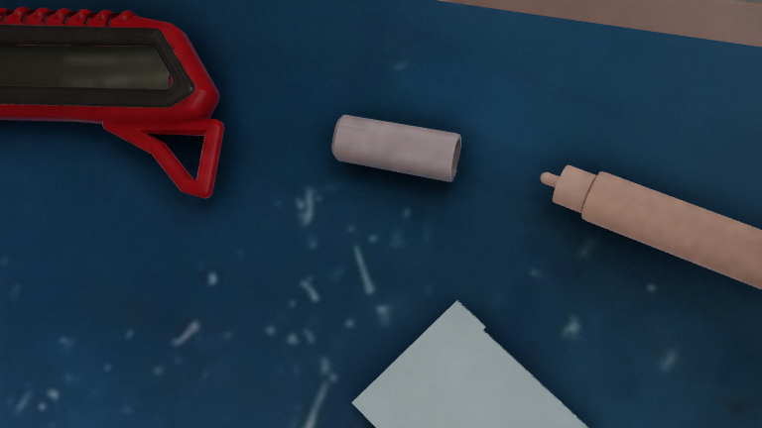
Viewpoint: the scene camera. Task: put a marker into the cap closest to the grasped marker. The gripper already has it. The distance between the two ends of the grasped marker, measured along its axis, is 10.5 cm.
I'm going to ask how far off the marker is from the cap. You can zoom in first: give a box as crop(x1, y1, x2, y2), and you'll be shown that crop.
crop(390, 20, 730, 360)
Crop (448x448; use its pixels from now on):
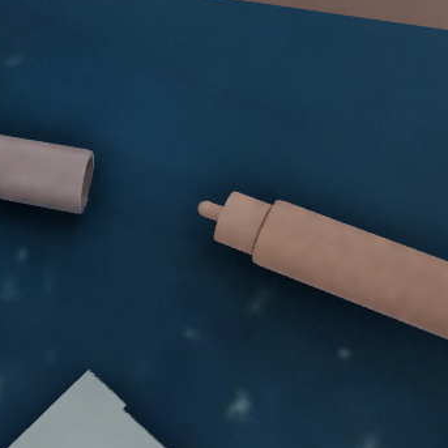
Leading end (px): (198, 205)
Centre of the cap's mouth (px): (86, 182)
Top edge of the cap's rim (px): (91, 155)
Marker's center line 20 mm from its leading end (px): (311, 248)
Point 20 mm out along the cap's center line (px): (199, 202)
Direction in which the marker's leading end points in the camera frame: [-0.85, -0.37, 0.37]
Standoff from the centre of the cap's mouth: 20 mm
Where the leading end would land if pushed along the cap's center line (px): (84, 185)
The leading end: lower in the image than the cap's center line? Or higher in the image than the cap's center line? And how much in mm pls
Lower, 1 mm
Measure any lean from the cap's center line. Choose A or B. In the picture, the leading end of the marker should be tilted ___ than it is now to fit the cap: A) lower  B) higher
A
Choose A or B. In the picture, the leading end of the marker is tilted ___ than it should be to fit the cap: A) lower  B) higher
B
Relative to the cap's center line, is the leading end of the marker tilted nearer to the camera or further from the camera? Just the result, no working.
Further
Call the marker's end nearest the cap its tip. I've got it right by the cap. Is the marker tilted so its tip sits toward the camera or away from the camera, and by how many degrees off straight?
Tip away from the camera, 11°
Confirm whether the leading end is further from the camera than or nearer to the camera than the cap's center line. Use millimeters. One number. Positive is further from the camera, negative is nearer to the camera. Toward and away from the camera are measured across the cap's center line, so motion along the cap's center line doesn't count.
-2
